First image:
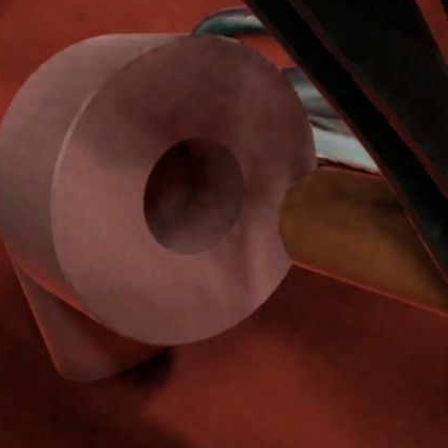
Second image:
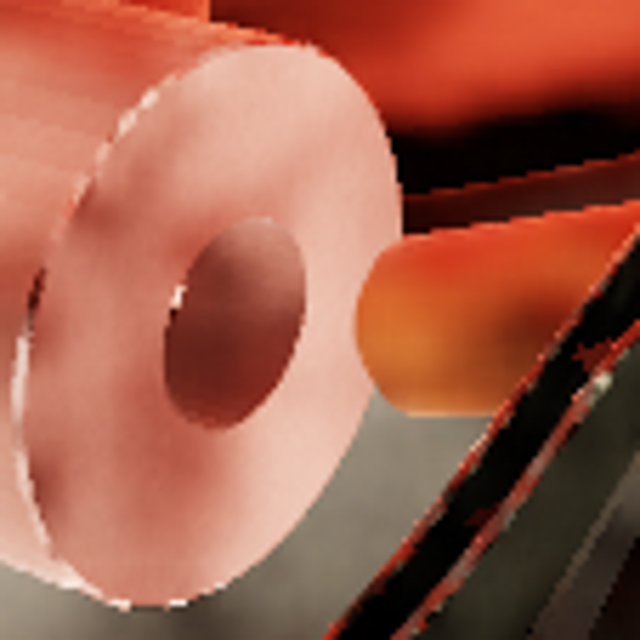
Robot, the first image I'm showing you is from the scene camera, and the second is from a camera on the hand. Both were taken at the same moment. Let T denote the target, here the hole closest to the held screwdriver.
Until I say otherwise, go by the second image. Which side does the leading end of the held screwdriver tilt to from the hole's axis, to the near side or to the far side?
Far side
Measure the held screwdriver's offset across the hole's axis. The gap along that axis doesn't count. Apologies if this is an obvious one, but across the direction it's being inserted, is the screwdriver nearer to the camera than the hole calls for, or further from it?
nearer
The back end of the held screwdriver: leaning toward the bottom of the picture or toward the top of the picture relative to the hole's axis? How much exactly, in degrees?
Up, 16 degrees
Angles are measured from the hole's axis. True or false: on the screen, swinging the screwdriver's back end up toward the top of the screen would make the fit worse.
True
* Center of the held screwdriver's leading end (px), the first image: [291, 210]
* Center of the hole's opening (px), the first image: [195, 196]
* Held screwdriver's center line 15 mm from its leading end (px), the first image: [380, 234]
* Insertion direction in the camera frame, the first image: [-0.40, -0.23, 0.88]
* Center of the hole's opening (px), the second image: [238, 324]
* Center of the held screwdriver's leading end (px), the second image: [384, 330]
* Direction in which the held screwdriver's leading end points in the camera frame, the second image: [-0.86, 0.13, 0.49]
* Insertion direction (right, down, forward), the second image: [-0.90, -0.20, 0.39]
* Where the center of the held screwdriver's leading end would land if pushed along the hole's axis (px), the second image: [221, 283]
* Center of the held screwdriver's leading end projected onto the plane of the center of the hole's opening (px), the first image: [221, 191]
